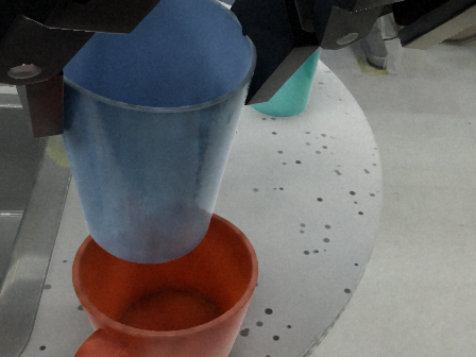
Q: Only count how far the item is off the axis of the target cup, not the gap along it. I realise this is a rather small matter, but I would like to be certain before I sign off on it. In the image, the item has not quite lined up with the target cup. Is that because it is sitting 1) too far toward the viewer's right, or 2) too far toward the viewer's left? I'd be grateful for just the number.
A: 2
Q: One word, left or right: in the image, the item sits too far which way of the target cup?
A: left
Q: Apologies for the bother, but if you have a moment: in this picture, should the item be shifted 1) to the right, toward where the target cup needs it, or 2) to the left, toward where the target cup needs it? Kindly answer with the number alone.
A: 1
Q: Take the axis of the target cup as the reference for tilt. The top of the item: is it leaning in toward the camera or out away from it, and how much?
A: In toward the camera, 9 degrees
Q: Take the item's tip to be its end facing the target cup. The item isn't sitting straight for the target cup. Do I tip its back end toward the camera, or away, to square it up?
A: Away
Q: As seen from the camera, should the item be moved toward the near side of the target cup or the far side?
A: near
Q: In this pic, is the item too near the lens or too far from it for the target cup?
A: Too far
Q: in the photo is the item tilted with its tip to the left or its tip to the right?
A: left
